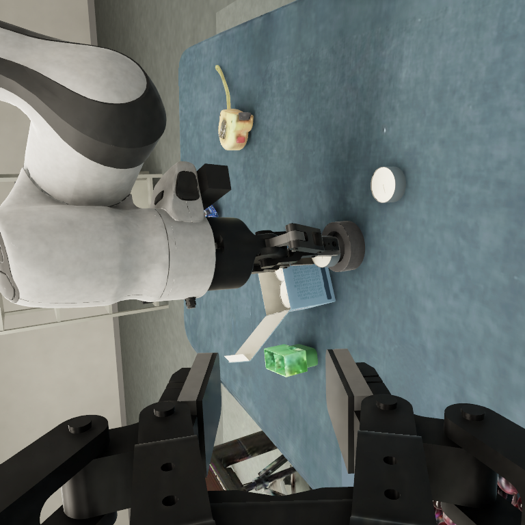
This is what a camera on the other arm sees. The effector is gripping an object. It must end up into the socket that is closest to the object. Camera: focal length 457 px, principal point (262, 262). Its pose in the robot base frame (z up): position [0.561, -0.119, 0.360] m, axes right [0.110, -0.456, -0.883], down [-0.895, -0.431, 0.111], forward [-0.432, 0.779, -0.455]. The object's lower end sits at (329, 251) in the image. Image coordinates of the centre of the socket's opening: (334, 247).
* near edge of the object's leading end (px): (340, 249)
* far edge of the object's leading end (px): (319, 252)
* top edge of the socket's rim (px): (332, 231)
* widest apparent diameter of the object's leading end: 31 px
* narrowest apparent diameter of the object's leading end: 21 px
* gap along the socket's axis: 8.4 mm
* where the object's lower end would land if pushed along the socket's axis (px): (335, 250)
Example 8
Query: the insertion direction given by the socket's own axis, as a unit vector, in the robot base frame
[0.00, 0.00, -1.00]
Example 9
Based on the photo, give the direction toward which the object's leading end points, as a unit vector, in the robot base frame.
[-0.09, 0.11, -0.99]
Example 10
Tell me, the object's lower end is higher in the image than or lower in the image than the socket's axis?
lower
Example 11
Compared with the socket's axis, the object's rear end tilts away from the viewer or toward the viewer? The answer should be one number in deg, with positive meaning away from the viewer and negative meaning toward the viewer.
-8
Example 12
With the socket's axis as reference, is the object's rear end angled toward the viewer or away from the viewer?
toward
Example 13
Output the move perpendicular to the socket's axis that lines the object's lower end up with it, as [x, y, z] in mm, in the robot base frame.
[3.3, 2.7, 0.0]
